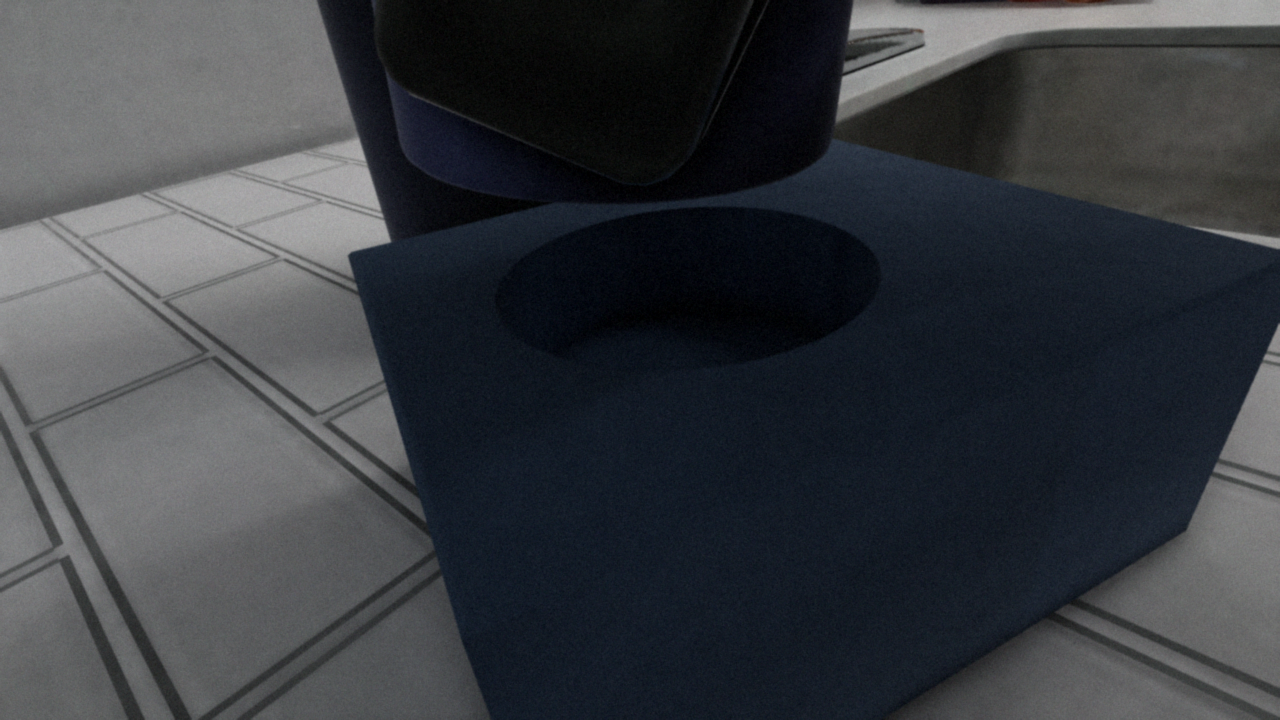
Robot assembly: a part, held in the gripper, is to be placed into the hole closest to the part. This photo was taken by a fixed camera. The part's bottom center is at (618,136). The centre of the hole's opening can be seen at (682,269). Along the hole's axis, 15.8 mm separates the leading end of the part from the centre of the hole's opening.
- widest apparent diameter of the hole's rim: 388 px
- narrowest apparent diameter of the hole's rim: 161 px
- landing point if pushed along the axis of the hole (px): (634,277)
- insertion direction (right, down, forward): [0.10, 0.85, 0.52]
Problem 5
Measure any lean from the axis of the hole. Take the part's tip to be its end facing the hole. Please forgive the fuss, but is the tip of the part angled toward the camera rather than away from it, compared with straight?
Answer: No
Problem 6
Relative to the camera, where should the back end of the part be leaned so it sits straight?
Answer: Away from the camera
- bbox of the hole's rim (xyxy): [494, 206, 881, 369]
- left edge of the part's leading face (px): (410,138)
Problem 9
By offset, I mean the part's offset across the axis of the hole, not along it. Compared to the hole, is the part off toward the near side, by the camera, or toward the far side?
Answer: Toward the near side, 0.8 mm.
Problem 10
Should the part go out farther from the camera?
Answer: Yes
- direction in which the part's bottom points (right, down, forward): [0.01, 0.84, 0.54]
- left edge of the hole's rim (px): (497,287)
